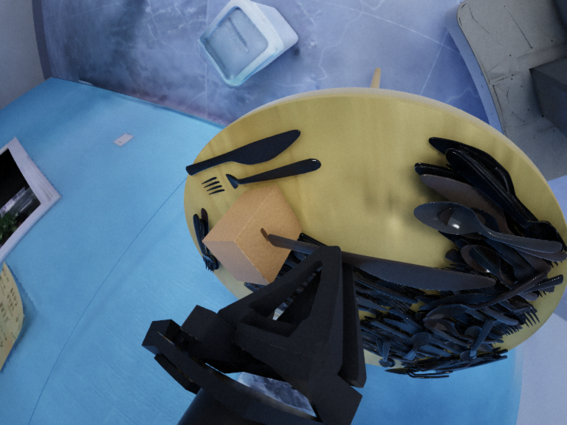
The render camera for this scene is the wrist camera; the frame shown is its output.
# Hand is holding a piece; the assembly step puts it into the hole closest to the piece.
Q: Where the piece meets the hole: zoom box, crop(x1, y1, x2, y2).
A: crop(230, 190, 330, 290)
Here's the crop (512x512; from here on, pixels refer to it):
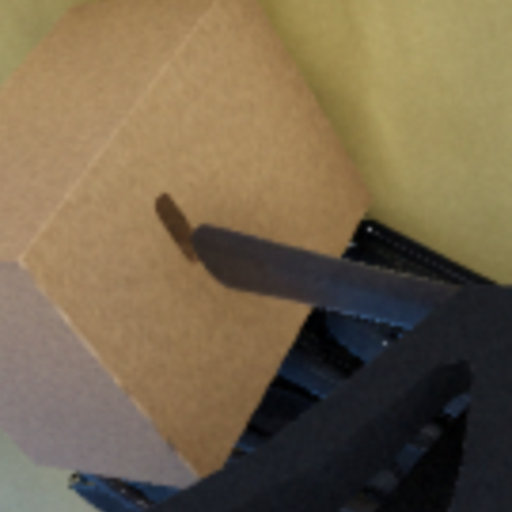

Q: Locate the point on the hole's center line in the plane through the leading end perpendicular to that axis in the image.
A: [222, 227]

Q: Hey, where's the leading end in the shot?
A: [209, 254]

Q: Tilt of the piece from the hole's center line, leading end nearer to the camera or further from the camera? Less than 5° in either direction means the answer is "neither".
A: further

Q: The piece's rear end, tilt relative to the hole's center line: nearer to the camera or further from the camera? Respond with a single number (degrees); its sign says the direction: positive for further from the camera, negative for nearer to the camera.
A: -10

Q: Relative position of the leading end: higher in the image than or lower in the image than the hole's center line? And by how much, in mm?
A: lower, 4.4 mm

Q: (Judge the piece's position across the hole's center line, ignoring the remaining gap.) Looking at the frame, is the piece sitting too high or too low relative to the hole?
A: Too low

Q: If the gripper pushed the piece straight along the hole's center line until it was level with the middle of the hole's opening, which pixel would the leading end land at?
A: [166, 255]

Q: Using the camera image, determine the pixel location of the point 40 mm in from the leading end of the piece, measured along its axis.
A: [384, 297]

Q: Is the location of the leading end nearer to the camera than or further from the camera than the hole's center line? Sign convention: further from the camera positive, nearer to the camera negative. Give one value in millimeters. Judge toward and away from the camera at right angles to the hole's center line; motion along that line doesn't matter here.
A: -3.4

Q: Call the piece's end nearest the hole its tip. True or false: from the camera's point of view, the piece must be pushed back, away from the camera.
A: True

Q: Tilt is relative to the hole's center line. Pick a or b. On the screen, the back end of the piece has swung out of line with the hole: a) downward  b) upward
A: a

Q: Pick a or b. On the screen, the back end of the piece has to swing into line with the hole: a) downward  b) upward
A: b

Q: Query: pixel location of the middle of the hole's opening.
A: [179, 229]

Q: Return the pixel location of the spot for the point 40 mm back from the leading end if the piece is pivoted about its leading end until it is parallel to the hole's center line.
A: [417, 248]

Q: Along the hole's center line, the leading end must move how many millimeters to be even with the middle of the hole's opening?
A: 9.7 mm
